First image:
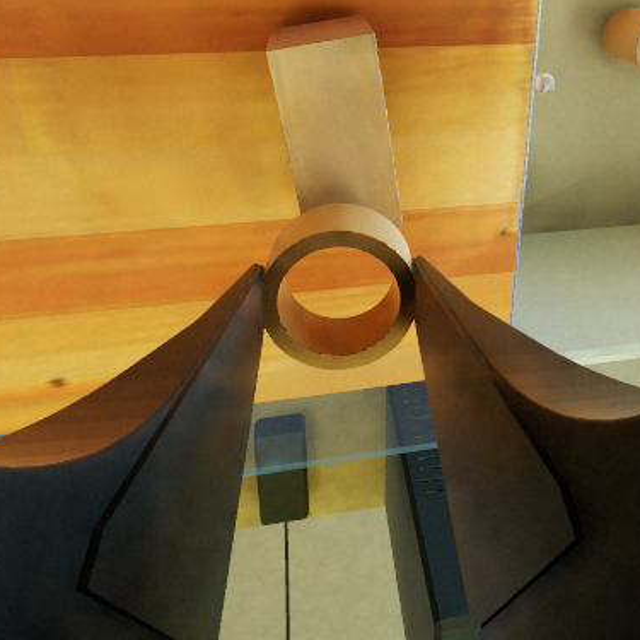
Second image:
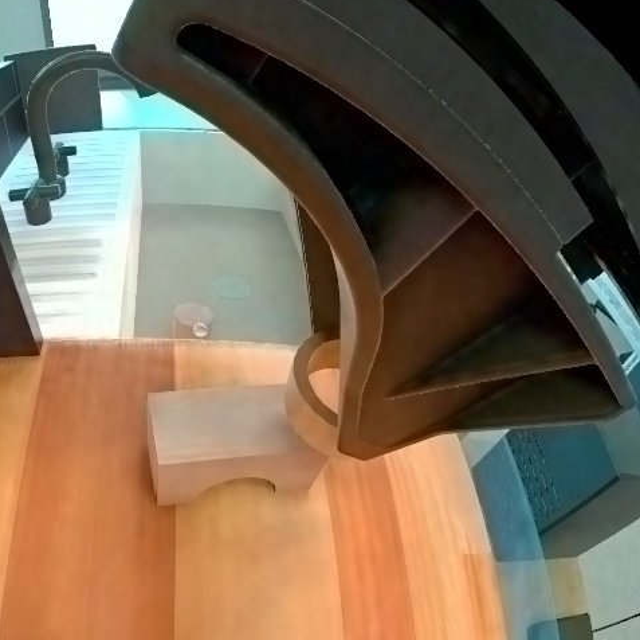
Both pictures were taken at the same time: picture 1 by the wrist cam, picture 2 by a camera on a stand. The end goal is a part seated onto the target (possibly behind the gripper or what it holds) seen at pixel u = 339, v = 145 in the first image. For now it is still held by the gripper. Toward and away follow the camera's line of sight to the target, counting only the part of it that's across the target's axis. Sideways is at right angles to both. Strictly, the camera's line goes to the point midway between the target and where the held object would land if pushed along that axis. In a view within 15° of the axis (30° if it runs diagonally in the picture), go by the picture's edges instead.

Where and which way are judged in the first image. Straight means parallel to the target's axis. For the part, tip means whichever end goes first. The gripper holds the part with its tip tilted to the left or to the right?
The tip is tilted to the right.
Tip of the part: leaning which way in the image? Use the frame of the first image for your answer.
Right
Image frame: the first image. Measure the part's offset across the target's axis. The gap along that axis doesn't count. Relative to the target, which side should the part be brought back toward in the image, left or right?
Right
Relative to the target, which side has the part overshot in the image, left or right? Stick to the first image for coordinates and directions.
Left
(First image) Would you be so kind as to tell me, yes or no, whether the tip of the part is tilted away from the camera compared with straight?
Yes
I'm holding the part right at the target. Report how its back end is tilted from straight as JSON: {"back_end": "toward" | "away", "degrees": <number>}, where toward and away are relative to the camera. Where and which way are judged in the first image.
{"back_end": "toward", "degrees": 4.3}
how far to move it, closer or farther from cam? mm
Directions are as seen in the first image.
closer, 32 mm
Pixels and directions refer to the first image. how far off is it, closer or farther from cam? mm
farther, 32 mm
